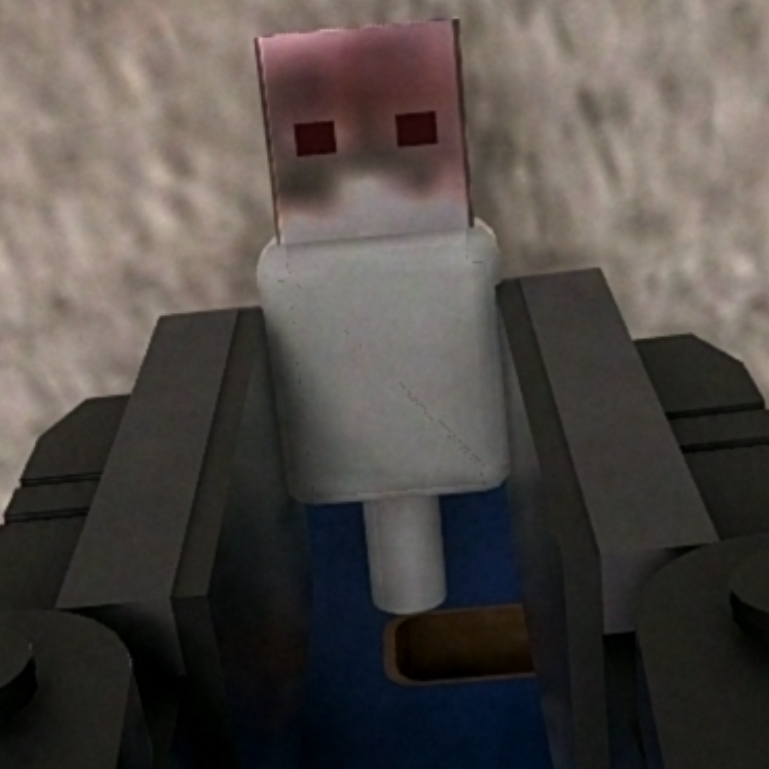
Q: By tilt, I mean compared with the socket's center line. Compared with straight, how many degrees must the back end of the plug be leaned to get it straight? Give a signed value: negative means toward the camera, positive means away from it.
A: -13°

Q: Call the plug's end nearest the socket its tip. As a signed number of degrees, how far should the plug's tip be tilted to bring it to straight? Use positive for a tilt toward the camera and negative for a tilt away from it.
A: -13°

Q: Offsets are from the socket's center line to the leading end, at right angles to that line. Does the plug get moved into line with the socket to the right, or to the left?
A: right

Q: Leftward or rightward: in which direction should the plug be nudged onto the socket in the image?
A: Rightward

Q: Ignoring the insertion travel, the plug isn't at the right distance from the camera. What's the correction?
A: Move it farther from the camera.

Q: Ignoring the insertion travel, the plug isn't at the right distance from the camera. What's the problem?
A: It's too close to the camera.

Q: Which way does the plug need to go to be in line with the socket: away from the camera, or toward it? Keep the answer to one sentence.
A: It needs to go away from the camera.
